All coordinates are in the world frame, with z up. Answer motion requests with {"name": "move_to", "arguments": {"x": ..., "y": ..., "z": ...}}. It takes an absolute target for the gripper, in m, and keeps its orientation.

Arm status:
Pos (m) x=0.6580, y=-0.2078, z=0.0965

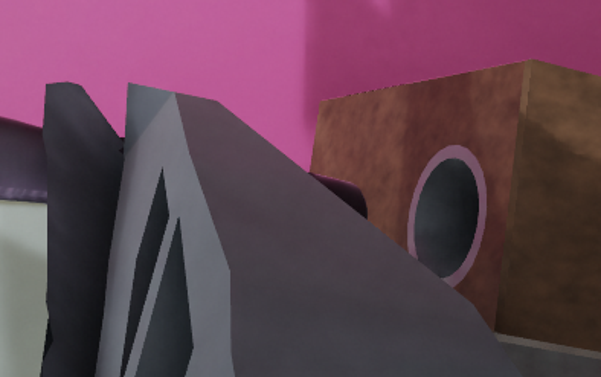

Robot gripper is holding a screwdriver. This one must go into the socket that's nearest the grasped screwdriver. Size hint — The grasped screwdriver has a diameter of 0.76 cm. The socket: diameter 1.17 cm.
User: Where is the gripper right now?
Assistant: x=0.6580, y=-0.2078, z=0.0965
